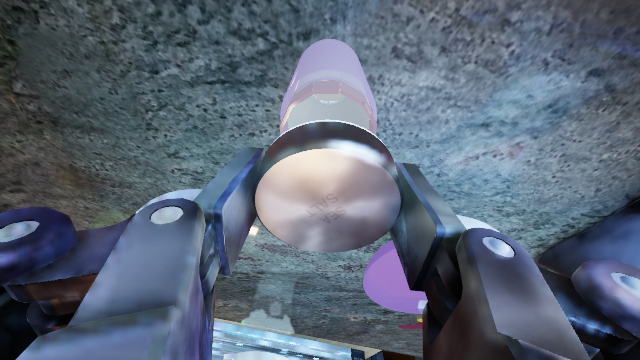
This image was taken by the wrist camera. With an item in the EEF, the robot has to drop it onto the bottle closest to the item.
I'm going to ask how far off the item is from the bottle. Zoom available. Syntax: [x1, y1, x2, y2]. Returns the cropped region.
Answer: [210, 30, 460, 280]
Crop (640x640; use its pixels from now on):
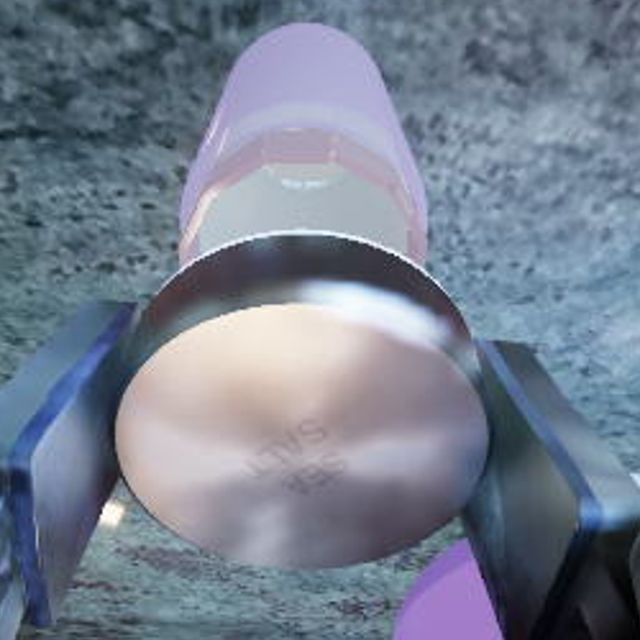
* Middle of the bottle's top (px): [302, 275]
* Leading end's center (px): [300, 385]
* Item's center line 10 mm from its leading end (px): [299, 438]
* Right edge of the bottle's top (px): [427, 276]
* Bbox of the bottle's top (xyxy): [179, 151, 427, 372]
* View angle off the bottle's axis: 29°
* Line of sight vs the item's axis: 39°
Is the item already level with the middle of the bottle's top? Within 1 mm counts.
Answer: No
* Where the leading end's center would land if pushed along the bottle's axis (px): [301, 301]
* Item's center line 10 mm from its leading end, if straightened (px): [299, 438]
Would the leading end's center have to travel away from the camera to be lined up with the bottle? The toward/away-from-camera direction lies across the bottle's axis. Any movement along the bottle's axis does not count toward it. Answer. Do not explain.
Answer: No
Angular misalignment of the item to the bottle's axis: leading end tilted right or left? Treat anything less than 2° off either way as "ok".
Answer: ok
